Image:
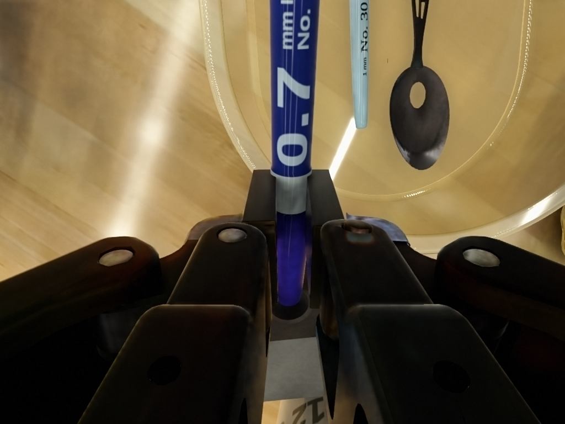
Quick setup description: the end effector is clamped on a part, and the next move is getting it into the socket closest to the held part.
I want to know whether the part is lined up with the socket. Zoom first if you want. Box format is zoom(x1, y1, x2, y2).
zoom(210, 210, 350, 350)
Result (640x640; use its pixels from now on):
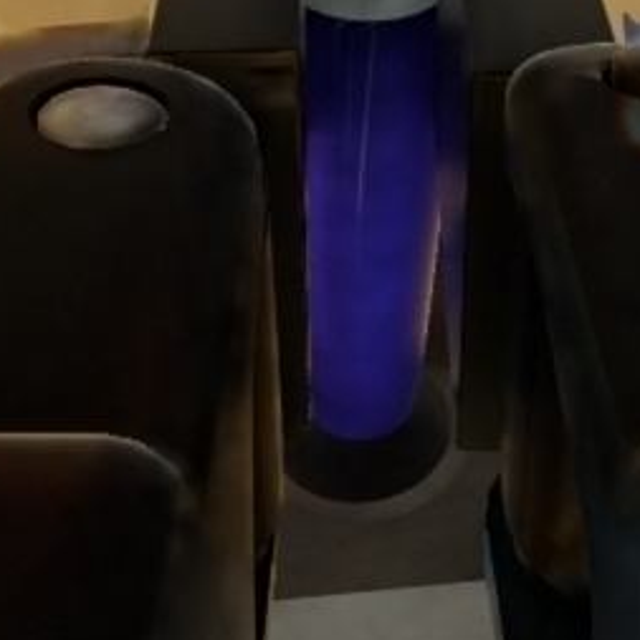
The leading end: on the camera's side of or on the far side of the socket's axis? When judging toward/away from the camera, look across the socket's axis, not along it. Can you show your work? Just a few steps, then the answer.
Leading end at x=358, y=394, socket at x=359, y=424
Gap along the axis ≈ 3.2 mm
Pushed straight in, it lands at x=360, y=418
Its miss has a component of 6.0 px away from the camera
Scale that way ≈ 9.33 px/mm
Offset = 6.0 / 9.33 = 0.6 mm
=> Far side
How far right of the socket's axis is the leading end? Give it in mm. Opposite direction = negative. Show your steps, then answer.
Leading end at x=358, y=394, socket at x=359, y=424
Gap along the axis ≈ 3.2 mm
Pushed straight in, it lands at x=360, y=418
Its miss has a component of 1.9 px right
Scale that way ≈ 11.59 px/mm
Offset = 1.9 / 11.59 = 0.2 mm
=> +0.2
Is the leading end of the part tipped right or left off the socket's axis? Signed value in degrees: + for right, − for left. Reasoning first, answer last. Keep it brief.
Leading end at x=358, y=394
30 mm back along its center line: x=364, y=125
If it were straight, that would be at x=336, y=124
The difference has a component of 28.1 px right
At about 13.64 px/mm, that's 28.1 / 13.64 = 2.1 mm
Its back end leans asin(2.1 / 30) = 4° that way, so its leading end points left
=> -4
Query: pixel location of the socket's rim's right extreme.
x=451, y=417
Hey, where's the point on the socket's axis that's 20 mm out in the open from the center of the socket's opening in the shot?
x=345, y=259
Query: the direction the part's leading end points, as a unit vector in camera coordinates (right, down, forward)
[0.00, 0.81, 0.58]
